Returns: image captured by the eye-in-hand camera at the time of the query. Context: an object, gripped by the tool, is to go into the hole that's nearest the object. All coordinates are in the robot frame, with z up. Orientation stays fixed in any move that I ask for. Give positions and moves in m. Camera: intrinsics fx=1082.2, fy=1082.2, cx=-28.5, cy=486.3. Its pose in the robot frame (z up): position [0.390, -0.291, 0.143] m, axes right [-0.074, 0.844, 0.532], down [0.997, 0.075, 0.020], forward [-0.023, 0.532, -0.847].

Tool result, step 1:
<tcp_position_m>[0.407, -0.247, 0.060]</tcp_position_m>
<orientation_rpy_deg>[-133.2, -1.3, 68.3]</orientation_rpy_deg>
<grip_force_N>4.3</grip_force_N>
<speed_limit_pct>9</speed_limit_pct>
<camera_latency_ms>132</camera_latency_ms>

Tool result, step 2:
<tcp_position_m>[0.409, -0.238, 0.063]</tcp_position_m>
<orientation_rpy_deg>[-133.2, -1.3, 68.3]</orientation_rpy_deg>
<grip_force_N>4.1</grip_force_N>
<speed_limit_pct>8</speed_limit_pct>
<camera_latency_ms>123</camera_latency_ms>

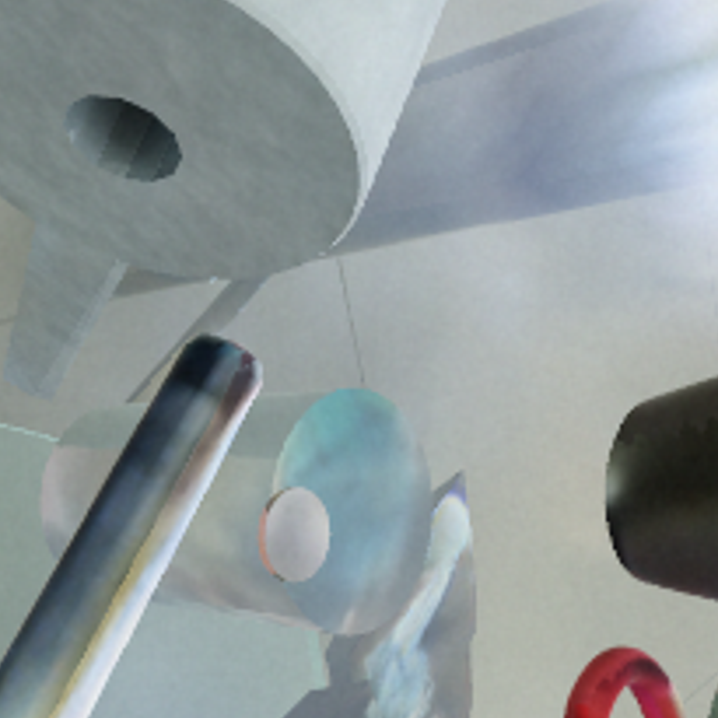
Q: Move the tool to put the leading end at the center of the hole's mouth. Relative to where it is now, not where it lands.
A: [-0.020, -0.001, -0.015]

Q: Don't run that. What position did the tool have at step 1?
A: [0.407, -0.247, 0.060]

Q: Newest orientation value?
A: [-133.2, -1.3, 68.3]
